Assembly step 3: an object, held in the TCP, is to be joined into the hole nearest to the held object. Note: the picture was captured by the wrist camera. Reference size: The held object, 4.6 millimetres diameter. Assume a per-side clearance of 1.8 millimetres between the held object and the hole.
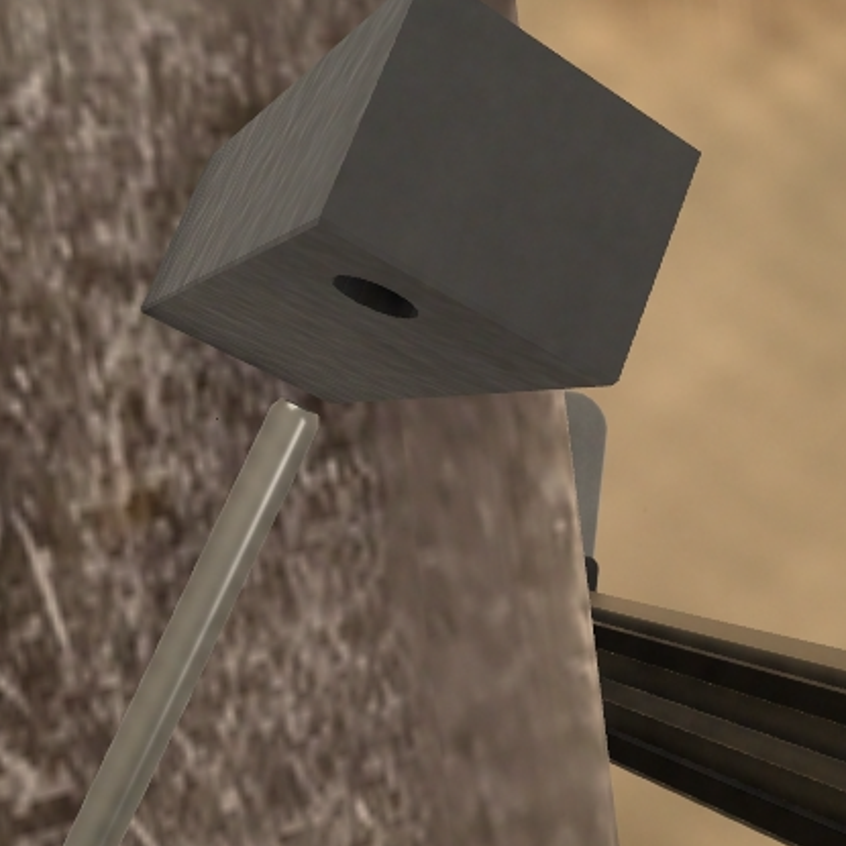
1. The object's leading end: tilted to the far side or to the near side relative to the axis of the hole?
Near side

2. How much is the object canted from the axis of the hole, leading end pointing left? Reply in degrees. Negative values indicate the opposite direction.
-3

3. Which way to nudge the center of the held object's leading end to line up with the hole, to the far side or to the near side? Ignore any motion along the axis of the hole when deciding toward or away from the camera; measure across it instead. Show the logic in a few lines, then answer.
Leading end at (299, 406), hole at (375, 297)
Gap along the axis ≈ 11.0 mm
Pushed straight in, it lands at (346, 294)
Its miss has a component of 8.5 px to the far side
Scale that way ≈ 3.04 px/mm
Offset = 8.5 / 3.04 = 2.8 mm
Answer: Near side

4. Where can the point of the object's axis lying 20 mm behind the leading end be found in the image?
(203, 608)

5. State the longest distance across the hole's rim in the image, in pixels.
94

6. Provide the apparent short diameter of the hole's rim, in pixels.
25

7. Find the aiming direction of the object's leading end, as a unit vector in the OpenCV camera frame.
[0.43, -0.90, -0.05]
